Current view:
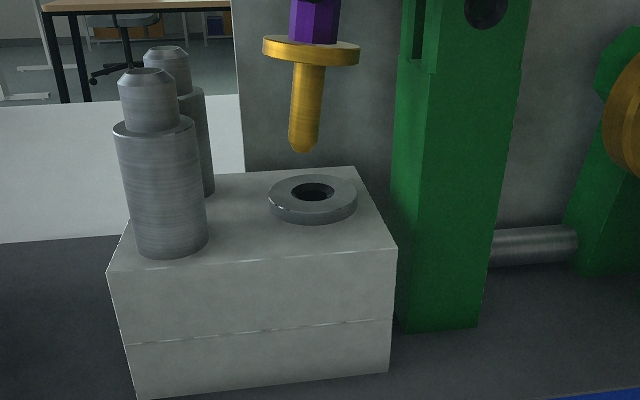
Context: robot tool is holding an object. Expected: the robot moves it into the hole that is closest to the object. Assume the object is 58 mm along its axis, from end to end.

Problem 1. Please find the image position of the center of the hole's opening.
(312, 191)
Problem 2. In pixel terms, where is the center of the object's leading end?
(301, 150)
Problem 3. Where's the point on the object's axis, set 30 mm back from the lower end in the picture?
(313, 32)
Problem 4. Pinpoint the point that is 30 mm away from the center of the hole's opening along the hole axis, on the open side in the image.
(311, 88)
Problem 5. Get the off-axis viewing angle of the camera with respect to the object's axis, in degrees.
73°
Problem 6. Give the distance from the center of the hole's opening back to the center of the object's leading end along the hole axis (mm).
14.5 mm
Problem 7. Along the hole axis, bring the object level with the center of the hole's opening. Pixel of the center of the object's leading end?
(303, 198)
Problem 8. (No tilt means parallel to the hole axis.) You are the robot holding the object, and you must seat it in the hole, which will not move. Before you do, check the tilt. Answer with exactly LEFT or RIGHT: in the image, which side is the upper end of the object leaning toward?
RIGHT
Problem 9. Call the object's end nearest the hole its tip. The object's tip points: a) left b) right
a
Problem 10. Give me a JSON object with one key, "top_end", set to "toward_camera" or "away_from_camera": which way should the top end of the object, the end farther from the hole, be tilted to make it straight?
{"top_end": "toward_camera"}
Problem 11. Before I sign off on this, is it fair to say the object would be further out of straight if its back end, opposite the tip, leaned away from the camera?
Yes
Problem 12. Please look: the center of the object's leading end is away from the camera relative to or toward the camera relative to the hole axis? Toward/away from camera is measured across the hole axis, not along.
Toward
